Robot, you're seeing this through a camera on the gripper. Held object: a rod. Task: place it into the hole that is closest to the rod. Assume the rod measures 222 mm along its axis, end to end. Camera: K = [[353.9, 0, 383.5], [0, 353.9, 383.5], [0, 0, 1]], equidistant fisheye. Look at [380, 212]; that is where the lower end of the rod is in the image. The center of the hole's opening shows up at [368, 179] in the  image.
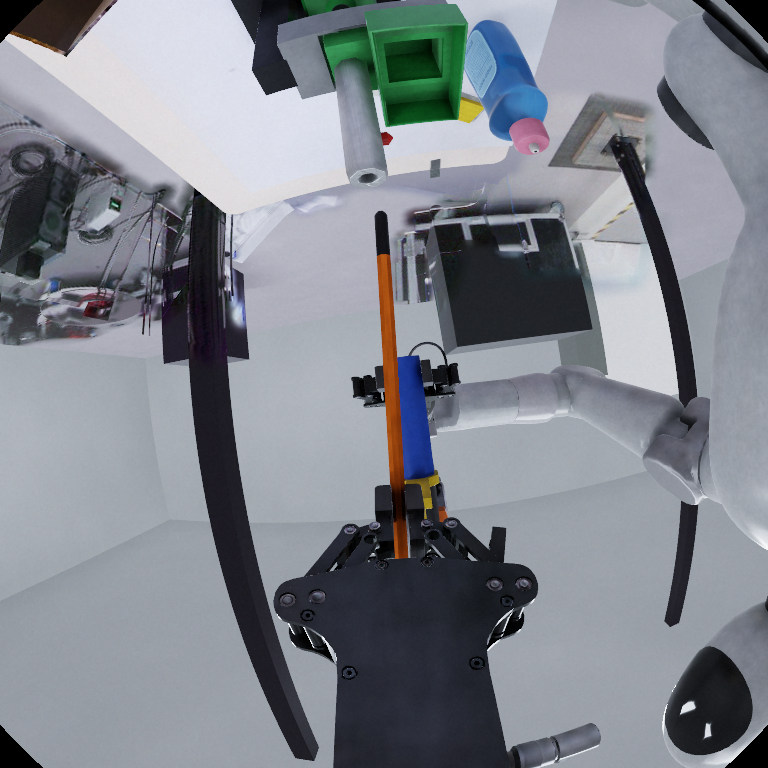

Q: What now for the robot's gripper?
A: Swing the rod's rear end 4.2° to the right and 2.9° further from the camera, pivoting on its leading end. Move the rod 3.9 mm to the left and 5.8 mm further from the camera. Then slide it straight in.
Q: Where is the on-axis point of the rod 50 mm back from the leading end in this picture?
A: [386, 297]
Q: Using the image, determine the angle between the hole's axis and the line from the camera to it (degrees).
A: 55.6°
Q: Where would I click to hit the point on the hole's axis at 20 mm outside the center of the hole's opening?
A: [372, 206]
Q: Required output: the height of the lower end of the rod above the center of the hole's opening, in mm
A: 27.6 mm
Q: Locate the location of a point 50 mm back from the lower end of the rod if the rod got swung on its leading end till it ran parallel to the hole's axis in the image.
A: [393, 297]
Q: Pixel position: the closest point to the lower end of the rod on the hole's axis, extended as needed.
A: [374, 218]
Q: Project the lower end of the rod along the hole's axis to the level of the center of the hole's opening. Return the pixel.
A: [374, 172]
